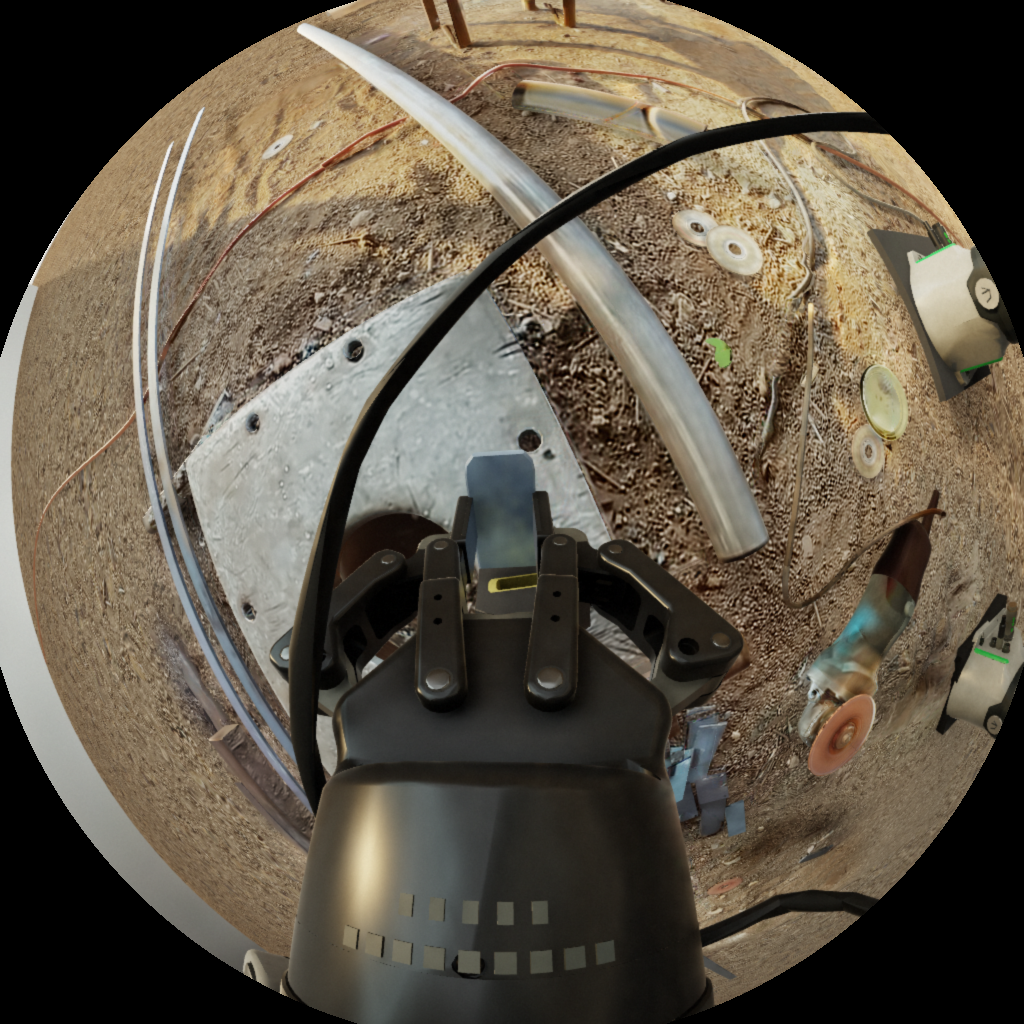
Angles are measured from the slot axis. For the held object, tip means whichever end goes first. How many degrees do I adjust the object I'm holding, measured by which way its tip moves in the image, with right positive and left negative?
6°
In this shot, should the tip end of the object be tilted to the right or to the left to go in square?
It should be tilted to the right.
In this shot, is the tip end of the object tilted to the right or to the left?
It's tilted to the left.
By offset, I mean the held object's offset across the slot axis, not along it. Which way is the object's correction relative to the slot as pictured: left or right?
Right
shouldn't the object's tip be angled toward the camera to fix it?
yes
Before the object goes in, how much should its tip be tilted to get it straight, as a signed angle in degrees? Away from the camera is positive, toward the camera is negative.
-6°
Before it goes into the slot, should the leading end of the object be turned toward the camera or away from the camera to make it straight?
toward
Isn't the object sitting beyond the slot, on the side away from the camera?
Yes
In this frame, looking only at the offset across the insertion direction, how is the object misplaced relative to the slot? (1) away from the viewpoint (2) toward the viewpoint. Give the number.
1
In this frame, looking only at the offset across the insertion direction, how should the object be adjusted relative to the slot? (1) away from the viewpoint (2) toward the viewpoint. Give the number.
2
